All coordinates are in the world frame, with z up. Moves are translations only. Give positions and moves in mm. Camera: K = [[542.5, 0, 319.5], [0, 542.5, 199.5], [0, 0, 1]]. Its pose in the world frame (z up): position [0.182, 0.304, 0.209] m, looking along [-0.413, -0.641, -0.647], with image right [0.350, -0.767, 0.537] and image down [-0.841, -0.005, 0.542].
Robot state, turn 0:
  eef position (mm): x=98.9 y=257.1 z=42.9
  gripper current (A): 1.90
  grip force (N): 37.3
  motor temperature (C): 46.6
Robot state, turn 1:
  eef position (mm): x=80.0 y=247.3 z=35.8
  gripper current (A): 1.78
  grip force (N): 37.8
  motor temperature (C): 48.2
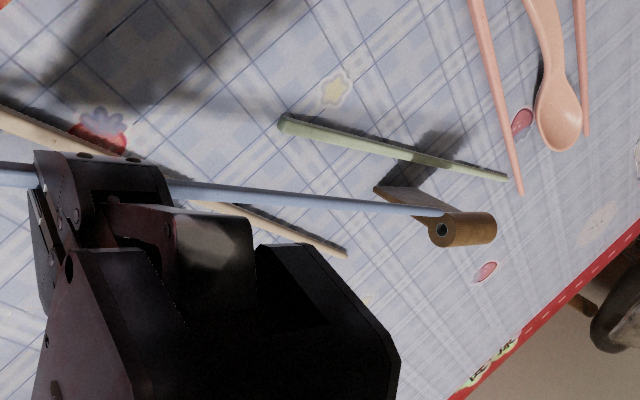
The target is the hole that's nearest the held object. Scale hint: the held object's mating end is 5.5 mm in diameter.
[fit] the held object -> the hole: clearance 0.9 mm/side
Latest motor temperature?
48.2 C
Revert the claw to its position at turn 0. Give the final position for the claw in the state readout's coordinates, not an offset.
x=98.9 y=257.1 z=42.9
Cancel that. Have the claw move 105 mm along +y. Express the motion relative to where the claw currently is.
x=0.0 y=105.0 z=0.0
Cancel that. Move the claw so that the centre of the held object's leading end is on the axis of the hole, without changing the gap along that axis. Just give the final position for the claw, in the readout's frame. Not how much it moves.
x=70.8 y=247.3 z=39.2
